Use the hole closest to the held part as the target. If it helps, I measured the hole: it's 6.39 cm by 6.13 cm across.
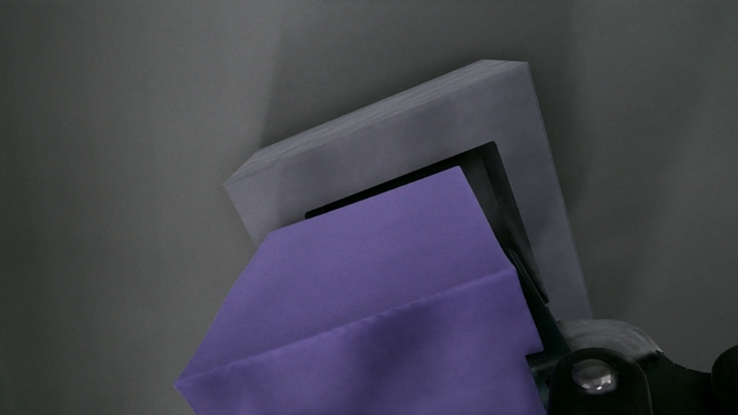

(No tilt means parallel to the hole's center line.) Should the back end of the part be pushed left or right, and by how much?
Right, 5°
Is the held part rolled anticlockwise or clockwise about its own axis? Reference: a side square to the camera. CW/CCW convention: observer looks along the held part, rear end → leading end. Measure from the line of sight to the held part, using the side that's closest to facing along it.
Anticlockwise
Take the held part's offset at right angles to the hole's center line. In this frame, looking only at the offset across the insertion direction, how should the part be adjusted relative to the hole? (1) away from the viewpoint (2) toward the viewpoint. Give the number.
2
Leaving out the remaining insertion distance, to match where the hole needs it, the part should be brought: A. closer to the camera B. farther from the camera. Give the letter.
A
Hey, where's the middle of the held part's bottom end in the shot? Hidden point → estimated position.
[396, 283]
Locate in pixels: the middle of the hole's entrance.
[429, 260]
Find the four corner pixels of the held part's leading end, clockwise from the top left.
[267, 231], [463, 163], [519, 332], [342, 380]
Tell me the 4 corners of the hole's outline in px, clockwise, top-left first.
[302, 213], [500, 137], [549, 305], [374, 364]
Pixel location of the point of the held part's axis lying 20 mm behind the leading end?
[395, 320]
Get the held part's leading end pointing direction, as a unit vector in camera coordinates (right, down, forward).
[0.07, -0.34, 0.94]
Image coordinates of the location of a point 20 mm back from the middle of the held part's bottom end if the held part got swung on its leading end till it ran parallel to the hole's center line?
[402, 320]
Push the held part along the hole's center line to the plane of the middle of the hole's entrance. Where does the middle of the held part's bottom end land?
[394, 271]
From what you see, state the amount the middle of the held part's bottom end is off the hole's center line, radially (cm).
1.2
